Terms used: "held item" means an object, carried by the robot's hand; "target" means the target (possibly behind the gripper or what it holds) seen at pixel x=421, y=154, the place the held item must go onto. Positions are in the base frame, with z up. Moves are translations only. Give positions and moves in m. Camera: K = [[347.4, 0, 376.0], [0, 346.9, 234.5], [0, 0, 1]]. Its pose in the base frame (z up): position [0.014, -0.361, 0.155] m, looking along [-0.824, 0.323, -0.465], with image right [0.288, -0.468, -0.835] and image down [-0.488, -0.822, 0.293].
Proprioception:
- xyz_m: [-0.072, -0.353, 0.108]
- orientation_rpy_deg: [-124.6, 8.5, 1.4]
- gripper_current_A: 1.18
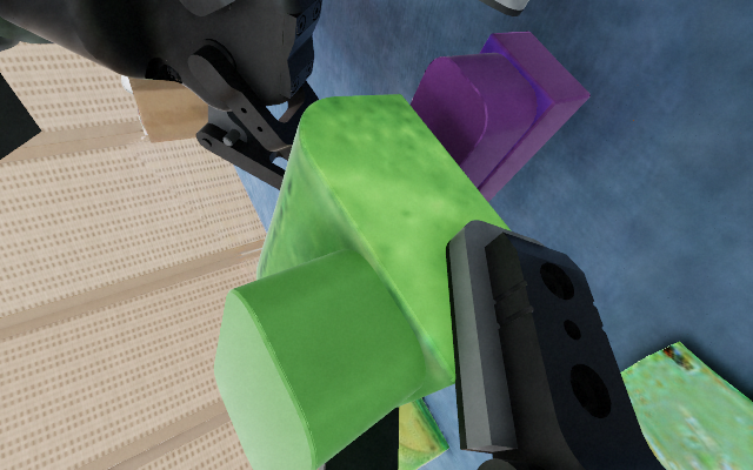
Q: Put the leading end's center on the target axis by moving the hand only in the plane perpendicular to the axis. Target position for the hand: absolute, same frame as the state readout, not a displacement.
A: [-0.064, -0.326, 0.108]
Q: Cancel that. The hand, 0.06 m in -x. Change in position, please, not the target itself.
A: [-0.060, 0.000, 0.000]
